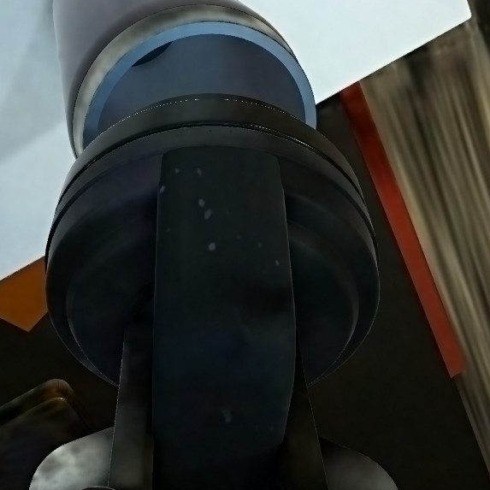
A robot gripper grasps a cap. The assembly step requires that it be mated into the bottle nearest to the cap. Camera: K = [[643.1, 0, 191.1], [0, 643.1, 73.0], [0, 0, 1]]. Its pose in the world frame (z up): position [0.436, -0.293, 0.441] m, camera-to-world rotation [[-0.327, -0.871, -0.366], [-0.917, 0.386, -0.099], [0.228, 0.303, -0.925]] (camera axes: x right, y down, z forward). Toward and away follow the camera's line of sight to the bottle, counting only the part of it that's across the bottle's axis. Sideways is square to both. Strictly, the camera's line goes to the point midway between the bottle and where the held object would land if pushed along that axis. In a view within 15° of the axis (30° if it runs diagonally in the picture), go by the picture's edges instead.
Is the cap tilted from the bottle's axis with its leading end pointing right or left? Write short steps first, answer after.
Leading end at (210,204)
50 mm back along its center line: (212,377)
If it were straight, that would be at (276,332)
The difference has a component of 79.1 px left
At about 5.17 px/mm, that's 79.1 / 5.17 = 15.3 mm
Its back end leans asin(15.3 / 50) = 18° that way, so its leading end points right
Answer: right

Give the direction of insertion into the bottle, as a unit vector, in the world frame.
[0.00, 0.00, -1.00]

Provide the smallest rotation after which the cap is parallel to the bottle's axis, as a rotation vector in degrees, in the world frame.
[17, 7, 0]

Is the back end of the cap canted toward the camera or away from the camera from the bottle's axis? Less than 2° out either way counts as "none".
away

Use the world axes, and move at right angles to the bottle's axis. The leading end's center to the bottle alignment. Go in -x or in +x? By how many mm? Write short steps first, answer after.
Move right ≈ 8.1 mm, along [0.13, -0.99, 0.00]
Move away from the camera ≈ 3.1 mm, along [-0.99, -0.13, 0.00]
x: 8.1 × 0.13 + 3.1 × -0.99 = -2.0 mm
Answer: -x, 2.0 mm
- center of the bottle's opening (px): (204,138)
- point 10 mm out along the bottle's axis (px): (212,151)
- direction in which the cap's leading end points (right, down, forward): [0.01, -0.50, 0.86]
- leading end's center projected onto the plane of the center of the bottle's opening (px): (178,143)
